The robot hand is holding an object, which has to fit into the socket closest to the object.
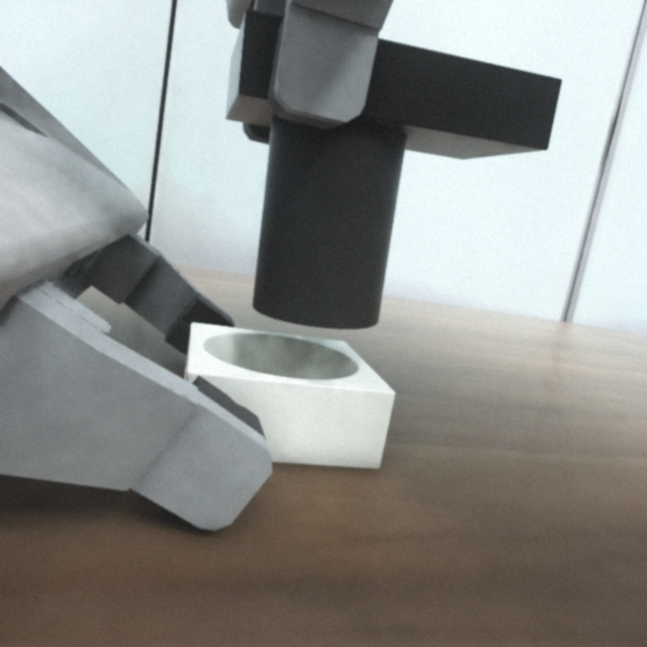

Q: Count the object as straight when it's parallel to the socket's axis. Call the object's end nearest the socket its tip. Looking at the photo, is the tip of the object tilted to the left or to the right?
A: To the right.
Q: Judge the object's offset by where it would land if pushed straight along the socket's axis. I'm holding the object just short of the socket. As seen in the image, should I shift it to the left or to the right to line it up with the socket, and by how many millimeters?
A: To the left, 7.2 mm
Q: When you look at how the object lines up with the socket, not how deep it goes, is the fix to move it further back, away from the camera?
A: No
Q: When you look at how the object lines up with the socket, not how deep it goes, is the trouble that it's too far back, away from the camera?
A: Yes
